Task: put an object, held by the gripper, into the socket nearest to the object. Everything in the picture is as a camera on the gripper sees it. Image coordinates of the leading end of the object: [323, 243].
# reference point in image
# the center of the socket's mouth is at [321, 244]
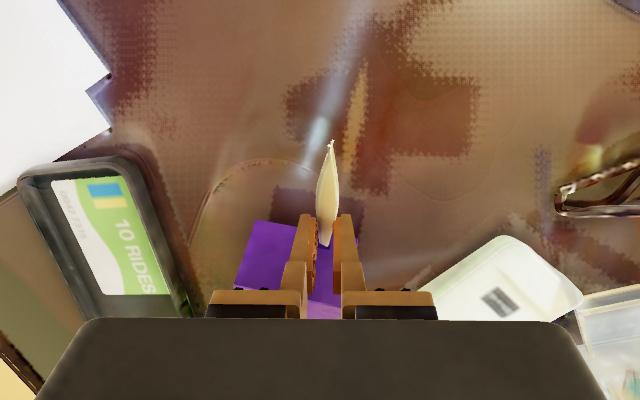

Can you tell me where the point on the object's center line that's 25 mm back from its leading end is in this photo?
[326, 213]

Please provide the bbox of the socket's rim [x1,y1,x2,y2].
[310, 237, 331, 250]

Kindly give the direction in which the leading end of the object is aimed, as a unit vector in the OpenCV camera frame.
[-0.03, 0.57, 0.82]

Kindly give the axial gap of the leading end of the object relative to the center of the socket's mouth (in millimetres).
16.5 mm

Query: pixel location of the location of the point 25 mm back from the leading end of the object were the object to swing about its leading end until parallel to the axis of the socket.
[324, 215]

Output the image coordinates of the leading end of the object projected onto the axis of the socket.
[321, 227]

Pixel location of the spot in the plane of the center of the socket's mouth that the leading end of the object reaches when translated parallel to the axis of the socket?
[323, 259]

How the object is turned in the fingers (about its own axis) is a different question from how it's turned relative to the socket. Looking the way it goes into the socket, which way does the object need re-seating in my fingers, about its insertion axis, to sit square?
Counterclockwise

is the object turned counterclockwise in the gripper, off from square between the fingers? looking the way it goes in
no

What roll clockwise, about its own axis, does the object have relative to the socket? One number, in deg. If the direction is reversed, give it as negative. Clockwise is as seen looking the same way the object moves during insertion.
16.0

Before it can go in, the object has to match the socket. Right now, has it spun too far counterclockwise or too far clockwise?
clockwise

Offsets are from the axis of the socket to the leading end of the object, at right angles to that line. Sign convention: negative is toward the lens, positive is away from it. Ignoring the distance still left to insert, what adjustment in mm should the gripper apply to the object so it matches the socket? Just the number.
8.4

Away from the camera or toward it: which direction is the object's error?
Toward the camera.

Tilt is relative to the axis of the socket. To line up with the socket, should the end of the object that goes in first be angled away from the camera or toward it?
away

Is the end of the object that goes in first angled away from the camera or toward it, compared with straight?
toward

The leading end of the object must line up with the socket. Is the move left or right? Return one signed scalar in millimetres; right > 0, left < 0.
-1.3

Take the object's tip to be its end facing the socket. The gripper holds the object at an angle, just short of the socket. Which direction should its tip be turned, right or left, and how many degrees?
Right, 1.5 degrees

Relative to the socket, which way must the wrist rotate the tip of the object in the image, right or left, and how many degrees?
Right, 1.5 degrees

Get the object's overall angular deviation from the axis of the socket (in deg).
2.4 deg
